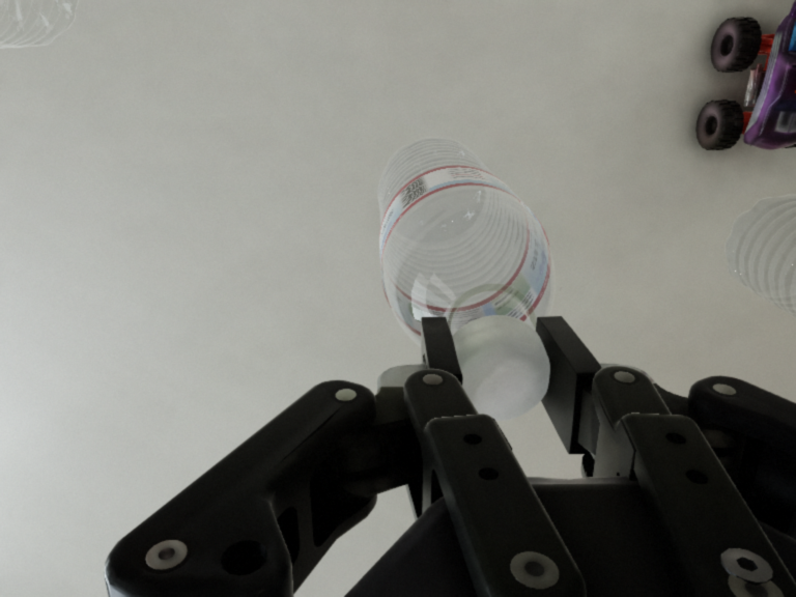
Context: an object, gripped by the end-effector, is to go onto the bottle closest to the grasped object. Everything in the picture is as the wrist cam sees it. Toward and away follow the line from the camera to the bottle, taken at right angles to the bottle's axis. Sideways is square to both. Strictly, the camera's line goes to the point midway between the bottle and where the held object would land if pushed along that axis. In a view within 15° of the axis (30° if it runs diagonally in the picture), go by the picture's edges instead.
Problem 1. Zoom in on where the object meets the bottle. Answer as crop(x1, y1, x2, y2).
crop(370, 260, 540, 430)
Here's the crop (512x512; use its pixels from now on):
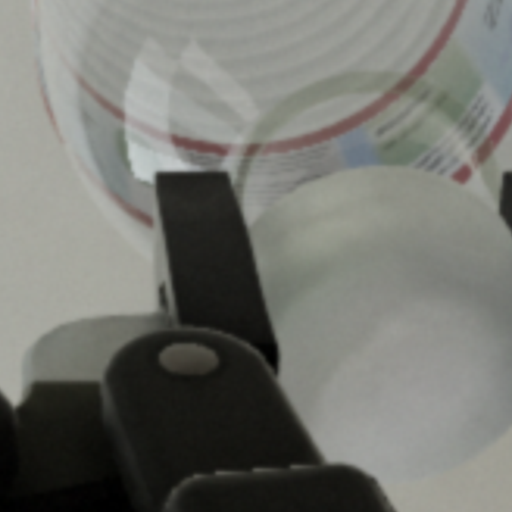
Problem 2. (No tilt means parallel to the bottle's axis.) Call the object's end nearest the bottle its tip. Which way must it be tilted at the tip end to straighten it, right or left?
left
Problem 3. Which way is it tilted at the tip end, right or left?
right
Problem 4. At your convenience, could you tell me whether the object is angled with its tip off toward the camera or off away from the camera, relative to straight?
Toward
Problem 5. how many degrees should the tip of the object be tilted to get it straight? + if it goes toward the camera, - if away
-4°
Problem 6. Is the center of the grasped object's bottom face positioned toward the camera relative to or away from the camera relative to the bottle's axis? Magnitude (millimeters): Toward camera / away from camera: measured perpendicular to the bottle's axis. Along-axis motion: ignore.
1.6 mm away
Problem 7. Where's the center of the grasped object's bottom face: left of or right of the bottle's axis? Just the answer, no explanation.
Left
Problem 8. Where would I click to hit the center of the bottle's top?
(384, 248)
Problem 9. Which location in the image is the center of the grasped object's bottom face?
(370, 296)
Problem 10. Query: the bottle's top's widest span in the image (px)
239
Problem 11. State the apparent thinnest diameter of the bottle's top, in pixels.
206
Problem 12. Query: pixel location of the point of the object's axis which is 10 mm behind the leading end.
(389, 358)
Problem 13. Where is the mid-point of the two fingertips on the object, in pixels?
(358, 259)
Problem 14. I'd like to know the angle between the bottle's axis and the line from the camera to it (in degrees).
30
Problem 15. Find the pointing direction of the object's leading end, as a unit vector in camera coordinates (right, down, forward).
[-0.03, -0.45, 0.89]
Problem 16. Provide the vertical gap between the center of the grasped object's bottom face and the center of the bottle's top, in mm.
4.5
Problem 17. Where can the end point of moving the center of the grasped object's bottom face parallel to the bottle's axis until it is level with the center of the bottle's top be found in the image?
(360, 274)
